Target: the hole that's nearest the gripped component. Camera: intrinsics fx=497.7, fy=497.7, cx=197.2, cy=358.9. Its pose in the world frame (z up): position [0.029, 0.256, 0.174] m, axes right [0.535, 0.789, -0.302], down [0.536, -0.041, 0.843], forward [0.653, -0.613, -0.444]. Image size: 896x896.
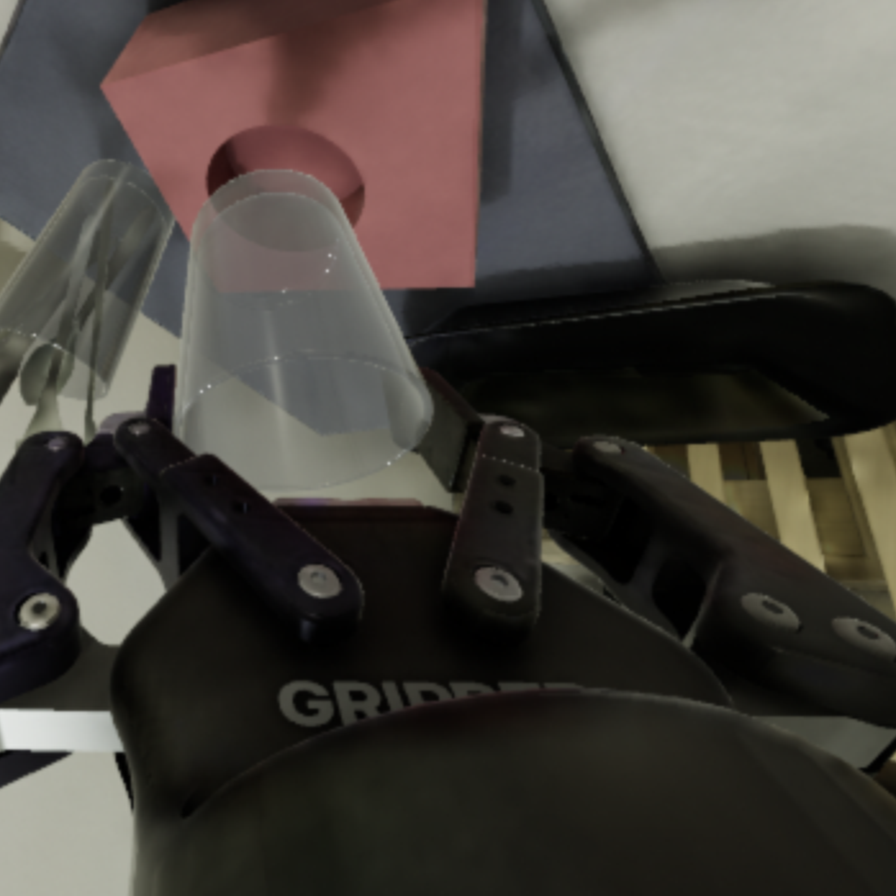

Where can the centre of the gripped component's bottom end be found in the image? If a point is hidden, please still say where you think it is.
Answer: [266, 237]
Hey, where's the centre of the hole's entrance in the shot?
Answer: [282, 196]
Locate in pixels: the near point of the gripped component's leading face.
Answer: [283, 167]
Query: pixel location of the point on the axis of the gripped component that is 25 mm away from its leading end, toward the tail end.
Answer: [272, 276]
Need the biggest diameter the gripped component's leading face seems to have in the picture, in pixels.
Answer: 153
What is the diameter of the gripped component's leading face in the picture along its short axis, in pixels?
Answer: 123
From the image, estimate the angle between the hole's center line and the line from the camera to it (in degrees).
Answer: 43.6
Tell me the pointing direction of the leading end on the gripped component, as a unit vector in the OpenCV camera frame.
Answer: [-0.01, -0.76, 0.64]
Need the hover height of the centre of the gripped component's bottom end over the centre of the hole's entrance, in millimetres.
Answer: 19.2
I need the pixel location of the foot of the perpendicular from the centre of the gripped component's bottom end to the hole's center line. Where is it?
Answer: [271, 228]
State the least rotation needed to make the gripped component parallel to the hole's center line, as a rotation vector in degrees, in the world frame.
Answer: [22, 0, 0]
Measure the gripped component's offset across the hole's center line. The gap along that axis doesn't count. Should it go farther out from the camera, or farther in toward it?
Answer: Farther in toward the camera, 5.8 mm.
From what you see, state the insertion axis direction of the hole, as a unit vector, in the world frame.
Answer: [0.00, 0.00, -1.00]
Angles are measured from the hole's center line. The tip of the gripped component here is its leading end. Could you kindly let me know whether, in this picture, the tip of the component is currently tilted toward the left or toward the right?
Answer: The tip is tilted toward the left.
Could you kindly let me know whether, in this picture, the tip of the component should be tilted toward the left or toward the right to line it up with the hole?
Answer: The tip should be tilted toward the right.
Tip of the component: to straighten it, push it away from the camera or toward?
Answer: Toward
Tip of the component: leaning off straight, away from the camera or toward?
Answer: Away
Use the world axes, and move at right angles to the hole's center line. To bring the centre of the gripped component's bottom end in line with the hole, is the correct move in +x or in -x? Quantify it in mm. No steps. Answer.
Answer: 3.9 mm -x
